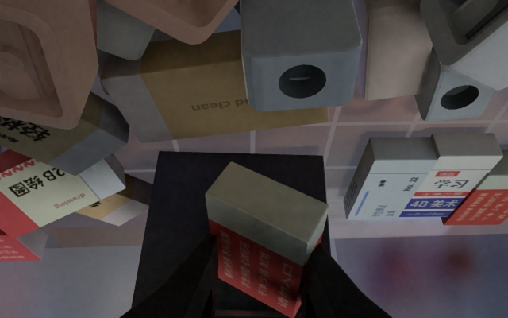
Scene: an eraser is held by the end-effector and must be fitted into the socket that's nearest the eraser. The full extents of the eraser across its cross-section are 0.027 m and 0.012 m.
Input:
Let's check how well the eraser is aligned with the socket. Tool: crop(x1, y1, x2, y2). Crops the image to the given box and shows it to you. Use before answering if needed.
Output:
crop(170, 138, 350, 318)
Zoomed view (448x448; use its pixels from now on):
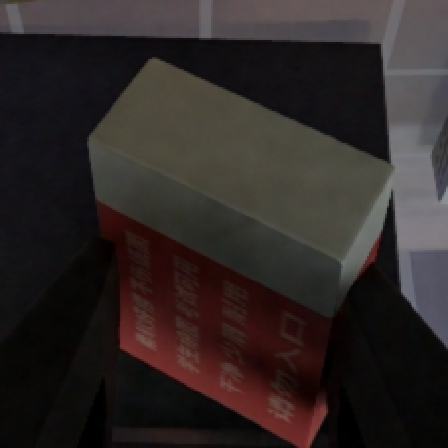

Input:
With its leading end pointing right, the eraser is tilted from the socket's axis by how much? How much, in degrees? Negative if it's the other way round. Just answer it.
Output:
1

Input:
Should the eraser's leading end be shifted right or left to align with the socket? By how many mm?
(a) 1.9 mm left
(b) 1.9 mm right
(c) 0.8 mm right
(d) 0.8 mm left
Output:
d

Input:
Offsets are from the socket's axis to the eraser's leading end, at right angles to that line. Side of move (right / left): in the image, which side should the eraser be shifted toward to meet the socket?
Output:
Left
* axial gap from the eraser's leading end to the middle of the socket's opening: 4.1 mm
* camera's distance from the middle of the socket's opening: 14.2 cm
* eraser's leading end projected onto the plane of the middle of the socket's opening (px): (229, 367)
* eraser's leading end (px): (230, 357)

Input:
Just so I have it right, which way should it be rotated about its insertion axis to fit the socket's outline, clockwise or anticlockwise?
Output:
Anticlockwise
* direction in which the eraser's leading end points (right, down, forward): [0.00, 0.65, 0.76]

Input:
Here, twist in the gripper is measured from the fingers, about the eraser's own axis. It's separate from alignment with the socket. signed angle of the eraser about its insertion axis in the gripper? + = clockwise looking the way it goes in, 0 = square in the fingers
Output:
+28°

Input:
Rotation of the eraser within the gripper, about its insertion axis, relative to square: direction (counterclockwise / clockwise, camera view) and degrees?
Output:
clockwise, 28°

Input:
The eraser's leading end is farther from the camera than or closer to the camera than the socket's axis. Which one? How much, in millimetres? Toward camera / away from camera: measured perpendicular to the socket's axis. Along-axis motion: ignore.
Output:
farther, 0.2 mm
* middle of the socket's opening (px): (223, 368)

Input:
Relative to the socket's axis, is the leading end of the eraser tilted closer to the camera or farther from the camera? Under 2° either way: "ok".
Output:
closer
